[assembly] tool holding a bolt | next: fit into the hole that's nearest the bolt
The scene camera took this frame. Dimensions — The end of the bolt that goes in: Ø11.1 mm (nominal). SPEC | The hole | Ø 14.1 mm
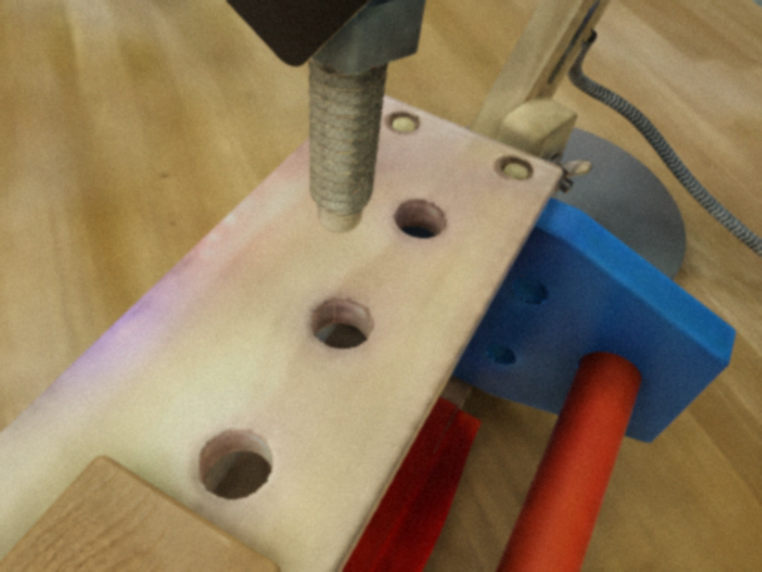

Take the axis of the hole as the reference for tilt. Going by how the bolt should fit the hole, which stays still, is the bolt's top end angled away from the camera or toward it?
The top end is angled 6 degrees toward the camera.
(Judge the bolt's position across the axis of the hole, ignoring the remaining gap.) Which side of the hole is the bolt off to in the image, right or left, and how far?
Left, 2 mm
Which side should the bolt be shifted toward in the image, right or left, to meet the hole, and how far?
Right, 2 mm
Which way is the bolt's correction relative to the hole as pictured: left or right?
Right
